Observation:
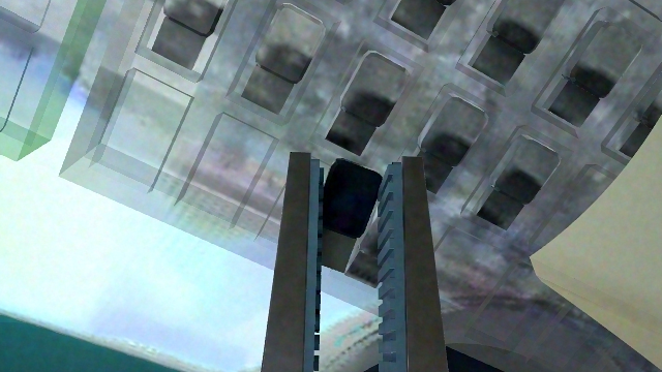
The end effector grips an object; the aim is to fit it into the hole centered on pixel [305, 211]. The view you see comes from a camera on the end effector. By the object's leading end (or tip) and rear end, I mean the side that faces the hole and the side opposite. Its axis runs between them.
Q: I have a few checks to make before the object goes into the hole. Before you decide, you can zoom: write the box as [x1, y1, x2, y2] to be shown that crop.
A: [190, 42, 520, 372]
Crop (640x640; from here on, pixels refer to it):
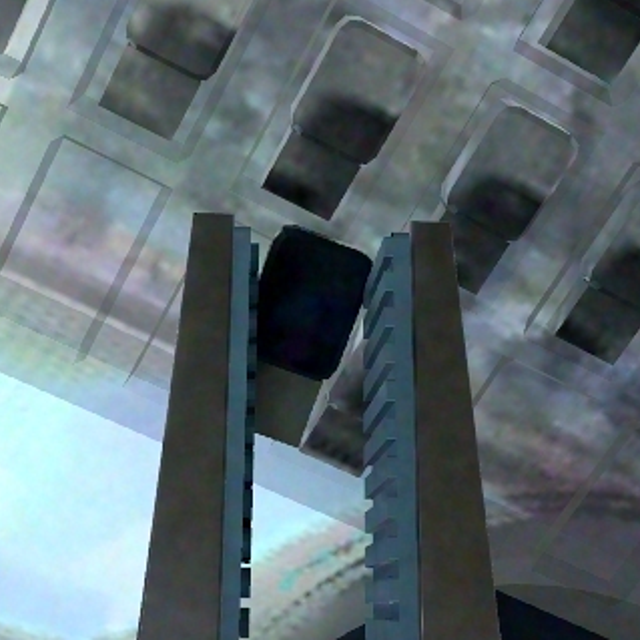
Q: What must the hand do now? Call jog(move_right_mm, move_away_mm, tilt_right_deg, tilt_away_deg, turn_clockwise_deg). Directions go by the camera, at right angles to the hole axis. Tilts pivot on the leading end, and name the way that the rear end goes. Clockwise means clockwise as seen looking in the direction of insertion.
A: jog(-10.5, 7.3, 1, 13, 8)
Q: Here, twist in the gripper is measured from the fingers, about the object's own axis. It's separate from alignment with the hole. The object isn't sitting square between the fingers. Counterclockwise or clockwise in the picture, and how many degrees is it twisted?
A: Clockwise, 18°
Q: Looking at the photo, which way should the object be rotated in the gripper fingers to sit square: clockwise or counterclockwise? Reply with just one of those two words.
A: counterclockwise
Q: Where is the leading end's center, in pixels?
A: (292, 330)
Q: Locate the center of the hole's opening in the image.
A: (222, 327)
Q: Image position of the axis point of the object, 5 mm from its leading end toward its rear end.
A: (293, 337)
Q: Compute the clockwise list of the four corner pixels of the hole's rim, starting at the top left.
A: (217, 211), (327, 265), (227, 434), (122, 387)
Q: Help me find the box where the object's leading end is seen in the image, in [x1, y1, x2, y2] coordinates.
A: [222, 224, 368, 434]
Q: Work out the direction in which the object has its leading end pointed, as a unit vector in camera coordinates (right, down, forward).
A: [-0.01, -0.15, 0.99]
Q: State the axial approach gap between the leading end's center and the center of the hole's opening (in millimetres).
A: 18.3
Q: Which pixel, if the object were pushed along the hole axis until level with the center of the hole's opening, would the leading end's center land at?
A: (285, 282)
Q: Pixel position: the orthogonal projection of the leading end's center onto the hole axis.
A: (221, 379)
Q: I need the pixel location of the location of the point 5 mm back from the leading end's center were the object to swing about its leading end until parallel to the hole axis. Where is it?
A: (294, 344)
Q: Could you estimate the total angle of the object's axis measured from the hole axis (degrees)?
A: 13
